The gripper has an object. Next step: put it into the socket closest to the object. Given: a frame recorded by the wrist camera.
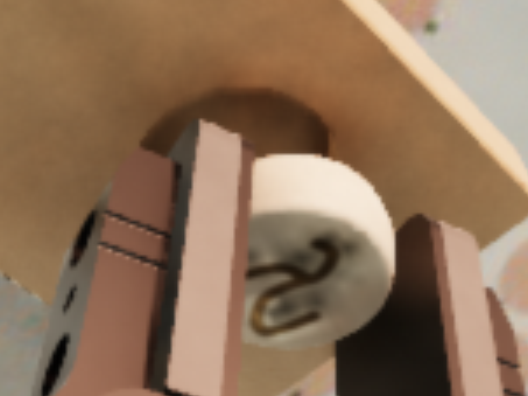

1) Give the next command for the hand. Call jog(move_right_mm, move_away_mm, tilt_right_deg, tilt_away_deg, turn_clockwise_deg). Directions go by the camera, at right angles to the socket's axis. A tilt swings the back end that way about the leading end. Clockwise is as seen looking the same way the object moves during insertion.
jog(-5.3, -0.3, 7, -1, 0)
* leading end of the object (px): (290, 225)
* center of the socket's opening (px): (236, 174)
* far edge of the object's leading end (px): (304, 293)
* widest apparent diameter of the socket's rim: 206 px
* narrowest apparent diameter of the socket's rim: 165 px
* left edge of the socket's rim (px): (135, 195)
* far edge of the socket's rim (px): (254, 250)
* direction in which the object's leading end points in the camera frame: [-0.05, -0.60, 0.80]
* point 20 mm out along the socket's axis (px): (255, 275)
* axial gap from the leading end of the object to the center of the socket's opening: 12 mm
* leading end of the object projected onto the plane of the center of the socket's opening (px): (276, 167)
